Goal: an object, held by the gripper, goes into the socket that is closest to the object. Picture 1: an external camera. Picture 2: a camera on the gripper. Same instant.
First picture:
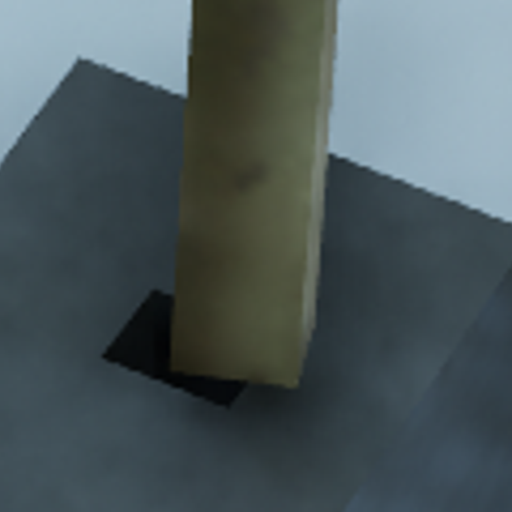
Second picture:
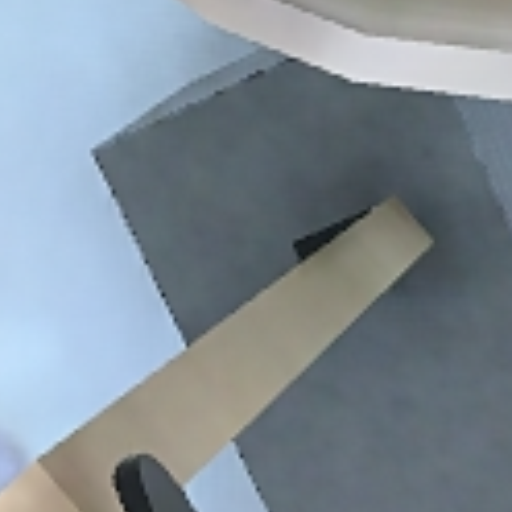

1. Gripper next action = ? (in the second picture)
Swing the object's back end 4.7° down in the image, pivoting on its leading end. Roll it 18.5° clockwise, as seen from its back end. Move the object 3.6 mm left and 1.6 mm down in the image. Then guide it straight in.
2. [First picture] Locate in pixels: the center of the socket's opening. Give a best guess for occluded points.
(190, 348)
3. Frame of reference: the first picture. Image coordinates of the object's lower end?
(242, 349)
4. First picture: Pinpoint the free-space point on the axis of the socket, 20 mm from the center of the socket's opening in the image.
(186, 144)
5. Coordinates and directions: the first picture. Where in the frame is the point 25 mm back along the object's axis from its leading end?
(259, 73)
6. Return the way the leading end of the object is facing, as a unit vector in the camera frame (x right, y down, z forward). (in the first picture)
[-0.02, 0.70, 0.71]
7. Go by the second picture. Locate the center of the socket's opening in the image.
(349, 256)
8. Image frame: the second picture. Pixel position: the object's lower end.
(382, 246)
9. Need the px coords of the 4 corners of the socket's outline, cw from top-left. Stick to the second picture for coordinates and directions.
(289, 243), (378, 204), (409, 268), (319, 306)
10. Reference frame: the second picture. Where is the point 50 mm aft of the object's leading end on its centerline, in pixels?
(274, 339)
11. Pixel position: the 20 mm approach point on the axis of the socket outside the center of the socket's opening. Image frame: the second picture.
(314, 306)
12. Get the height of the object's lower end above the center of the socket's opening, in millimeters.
2.1 mm
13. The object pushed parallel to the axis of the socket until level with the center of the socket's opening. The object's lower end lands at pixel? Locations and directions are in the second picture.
(385, 241)
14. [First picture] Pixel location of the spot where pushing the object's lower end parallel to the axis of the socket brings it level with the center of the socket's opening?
(242, 370)
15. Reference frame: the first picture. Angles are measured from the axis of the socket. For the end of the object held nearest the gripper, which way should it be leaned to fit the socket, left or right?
left
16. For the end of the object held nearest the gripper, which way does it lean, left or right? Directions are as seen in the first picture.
right
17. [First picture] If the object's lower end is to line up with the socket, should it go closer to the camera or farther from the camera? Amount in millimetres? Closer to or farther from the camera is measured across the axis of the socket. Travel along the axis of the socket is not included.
Farther, 2.0 mm
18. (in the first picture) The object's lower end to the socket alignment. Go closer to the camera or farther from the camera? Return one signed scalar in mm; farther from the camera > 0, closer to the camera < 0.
2.0
